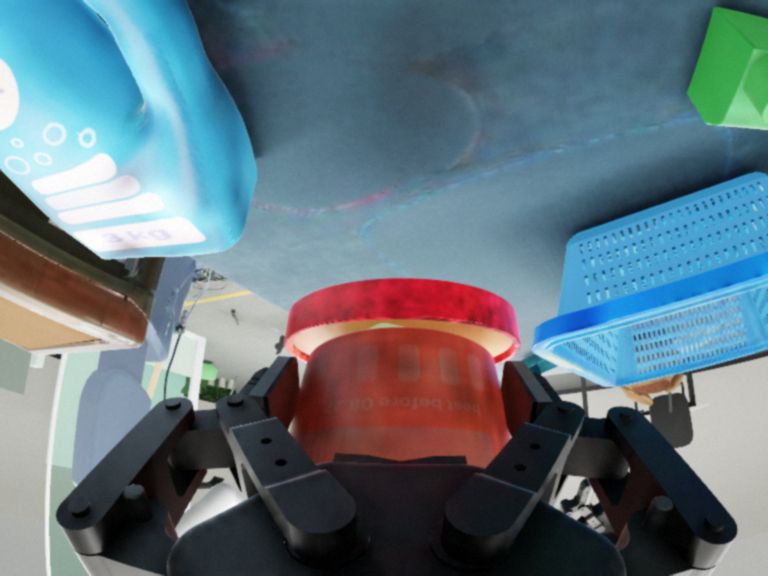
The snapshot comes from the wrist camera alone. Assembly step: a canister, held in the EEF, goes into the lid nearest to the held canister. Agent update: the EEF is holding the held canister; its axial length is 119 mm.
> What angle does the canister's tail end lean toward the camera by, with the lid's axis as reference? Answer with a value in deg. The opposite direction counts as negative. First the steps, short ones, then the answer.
If it were straight, the canister would be seen about 78° from end-on
It's seen about 67° from end-on
Its tail end leans 78 - 67 = 11° toward the camera, so its leading end points away from the camera
Final answer: 11
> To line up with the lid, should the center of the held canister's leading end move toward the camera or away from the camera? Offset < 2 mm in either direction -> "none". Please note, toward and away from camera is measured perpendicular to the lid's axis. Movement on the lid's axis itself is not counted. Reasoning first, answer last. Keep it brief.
Leading end at [400, 370], lid at [402, 356]
Gap along the axis ≈ 10.6 mm
Pushed straight in, it lands at [401, 347]
Its miss has a component of 8.2 px toward the camera
Scale that way ≈ 0.52 px/mm
Offset = 8.2 / 0.52 = 15.8 mm
Final answer: Away
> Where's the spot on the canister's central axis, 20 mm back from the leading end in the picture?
[400, 413]
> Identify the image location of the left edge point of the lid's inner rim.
[293, 353]
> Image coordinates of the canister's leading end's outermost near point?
[401, 325]
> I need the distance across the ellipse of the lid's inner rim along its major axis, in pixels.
223
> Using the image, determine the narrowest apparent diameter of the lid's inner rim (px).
57
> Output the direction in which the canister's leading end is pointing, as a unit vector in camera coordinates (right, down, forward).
[0.03, -0.82, 0.57]
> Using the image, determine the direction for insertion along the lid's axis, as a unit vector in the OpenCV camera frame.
[0.02, -0.92, 0.40]
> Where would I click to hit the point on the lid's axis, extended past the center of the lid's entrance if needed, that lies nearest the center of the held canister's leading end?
[402, 377]
